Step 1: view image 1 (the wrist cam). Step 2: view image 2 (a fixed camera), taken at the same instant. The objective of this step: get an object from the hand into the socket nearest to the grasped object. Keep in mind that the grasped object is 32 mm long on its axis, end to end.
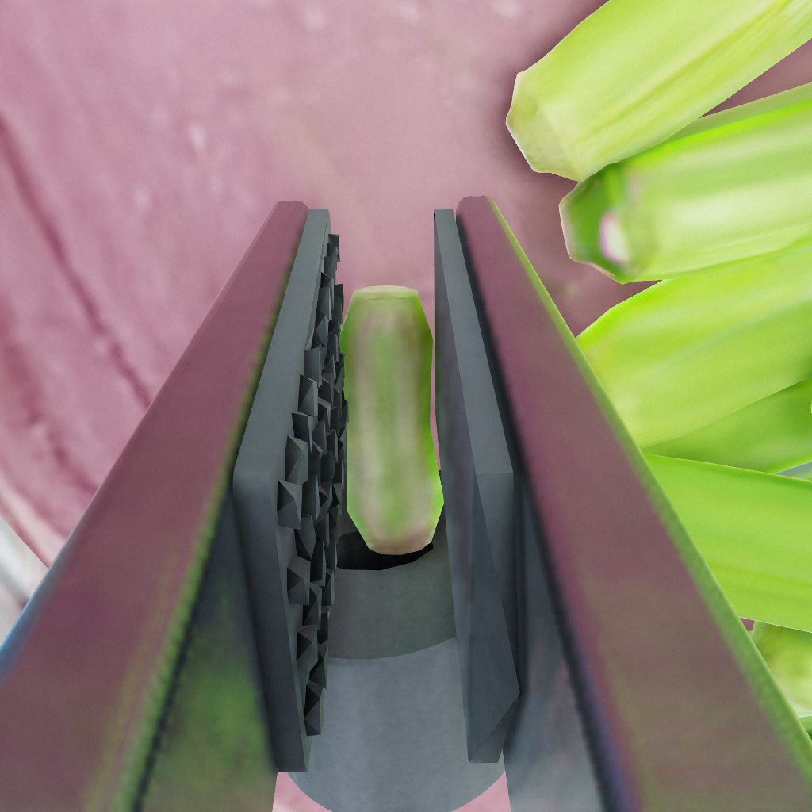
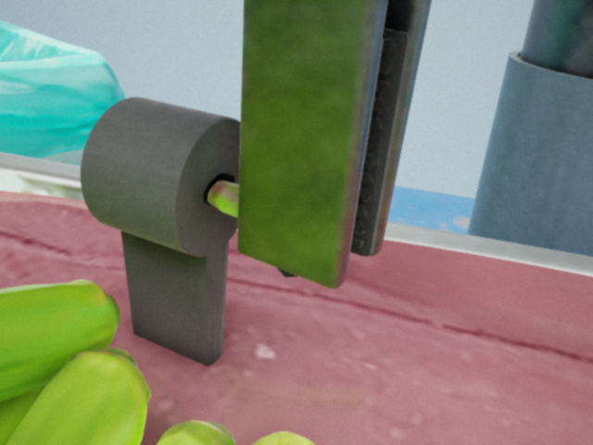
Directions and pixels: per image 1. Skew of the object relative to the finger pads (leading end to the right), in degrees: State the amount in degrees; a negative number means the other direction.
4

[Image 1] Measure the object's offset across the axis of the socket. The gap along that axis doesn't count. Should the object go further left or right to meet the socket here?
left

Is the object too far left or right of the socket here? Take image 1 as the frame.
right

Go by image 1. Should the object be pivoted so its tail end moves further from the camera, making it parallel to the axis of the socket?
no

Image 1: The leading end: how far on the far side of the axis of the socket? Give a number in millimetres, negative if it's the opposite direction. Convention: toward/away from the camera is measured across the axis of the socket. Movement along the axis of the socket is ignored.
-0.6

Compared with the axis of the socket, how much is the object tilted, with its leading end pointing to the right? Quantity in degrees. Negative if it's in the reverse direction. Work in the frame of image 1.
-1

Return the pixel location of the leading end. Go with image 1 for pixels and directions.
(399, 540)

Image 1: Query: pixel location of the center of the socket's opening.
(377, 547)

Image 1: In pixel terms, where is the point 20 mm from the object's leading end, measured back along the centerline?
(383, 392)

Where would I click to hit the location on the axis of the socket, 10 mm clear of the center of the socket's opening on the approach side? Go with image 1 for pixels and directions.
(368, 482)

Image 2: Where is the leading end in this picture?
(216, 191)

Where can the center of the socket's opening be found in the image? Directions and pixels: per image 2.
(219, 188)

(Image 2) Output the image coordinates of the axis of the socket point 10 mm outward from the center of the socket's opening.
(253, 198)

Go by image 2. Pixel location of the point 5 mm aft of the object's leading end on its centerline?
(233, 198)

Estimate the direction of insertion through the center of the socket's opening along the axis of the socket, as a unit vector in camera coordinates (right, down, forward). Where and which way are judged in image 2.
[-0.89, -0.26, 0.38]

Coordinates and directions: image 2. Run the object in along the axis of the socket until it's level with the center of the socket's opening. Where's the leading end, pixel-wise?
(213, 190)

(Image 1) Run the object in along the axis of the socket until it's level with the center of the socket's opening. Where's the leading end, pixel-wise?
(400, 547)

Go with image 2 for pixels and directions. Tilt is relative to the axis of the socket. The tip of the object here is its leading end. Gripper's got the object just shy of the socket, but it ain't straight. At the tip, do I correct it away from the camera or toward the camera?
Away

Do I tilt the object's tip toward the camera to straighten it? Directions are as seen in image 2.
No.
